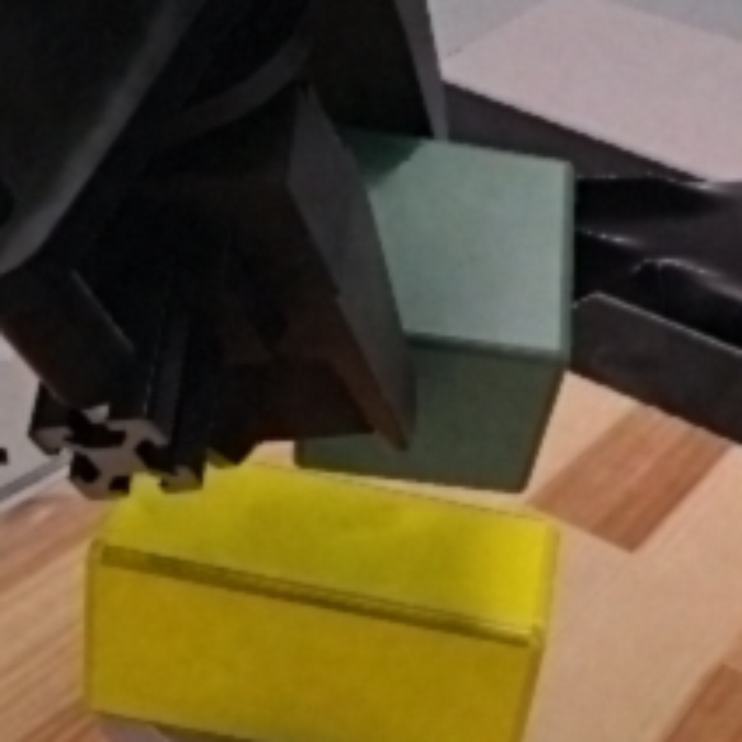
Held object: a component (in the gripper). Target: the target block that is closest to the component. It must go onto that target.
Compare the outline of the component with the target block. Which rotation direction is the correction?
Clockwise
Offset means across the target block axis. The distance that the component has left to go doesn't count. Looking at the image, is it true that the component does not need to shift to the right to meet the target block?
Yes
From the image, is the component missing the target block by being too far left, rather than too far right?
No
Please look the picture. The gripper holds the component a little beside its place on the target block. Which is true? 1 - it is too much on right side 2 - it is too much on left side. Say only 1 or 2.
1
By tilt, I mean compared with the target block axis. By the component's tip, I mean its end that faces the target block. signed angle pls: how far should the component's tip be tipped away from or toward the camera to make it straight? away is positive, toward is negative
-25°
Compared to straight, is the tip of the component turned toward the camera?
No
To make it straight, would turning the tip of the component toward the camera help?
Yes
